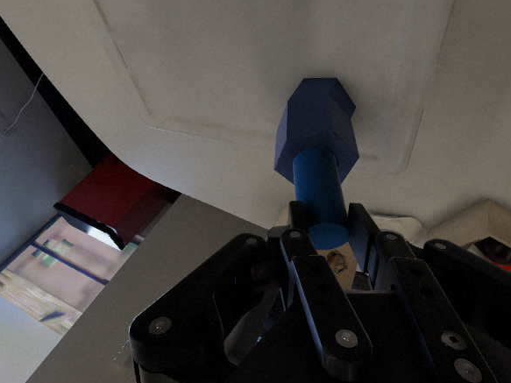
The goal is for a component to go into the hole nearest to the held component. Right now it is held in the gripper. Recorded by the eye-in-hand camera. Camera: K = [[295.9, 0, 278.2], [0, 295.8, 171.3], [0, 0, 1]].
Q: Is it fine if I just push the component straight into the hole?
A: Not yet. Tilt the component's back end 3° left, pivoting on its leading end. Move the component 10.3 mm away from the camera. Then push it straight in.
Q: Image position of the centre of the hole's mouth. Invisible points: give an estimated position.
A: (315, 164)
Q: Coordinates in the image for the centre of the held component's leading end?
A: (314, 162)
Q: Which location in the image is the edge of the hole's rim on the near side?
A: (314, 146)
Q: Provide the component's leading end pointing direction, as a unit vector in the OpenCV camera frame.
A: [-0.02, -0.73, 0.68]
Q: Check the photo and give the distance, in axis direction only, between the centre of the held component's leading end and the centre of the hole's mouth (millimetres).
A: 8.6 mm
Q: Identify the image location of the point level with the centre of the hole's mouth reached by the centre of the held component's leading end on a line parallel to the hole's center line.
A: (313, 153)
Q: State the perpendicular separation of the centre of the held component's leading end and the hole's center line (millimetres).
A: 10.4 mm
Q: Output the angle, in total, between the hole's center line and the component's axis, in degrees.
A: 4°
